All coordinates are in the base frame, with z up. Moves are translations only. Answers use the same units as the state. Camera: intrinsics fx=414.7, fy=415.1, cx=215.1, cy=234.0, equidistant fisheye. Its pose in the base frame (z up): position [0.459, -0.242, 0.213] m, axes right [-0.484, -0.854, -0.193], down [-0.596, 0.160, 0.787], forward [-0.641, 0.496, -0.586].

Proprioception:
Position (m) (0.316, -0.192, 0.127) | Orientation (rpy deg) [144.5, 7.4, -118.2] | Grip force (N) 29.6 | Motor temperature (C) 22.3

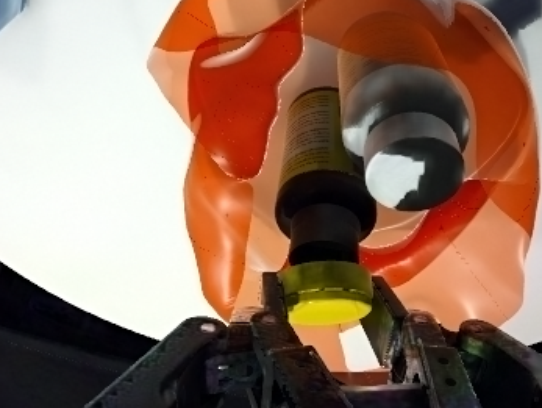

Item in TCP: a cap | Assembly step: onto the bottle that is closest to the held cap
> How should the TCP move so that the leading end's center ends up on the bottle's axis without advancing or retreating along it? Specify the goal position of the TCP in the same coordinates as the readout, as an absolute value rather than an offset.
(0.309, -0.190, 0.127)

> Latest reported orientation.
[144.5, 7.4, -118.2]
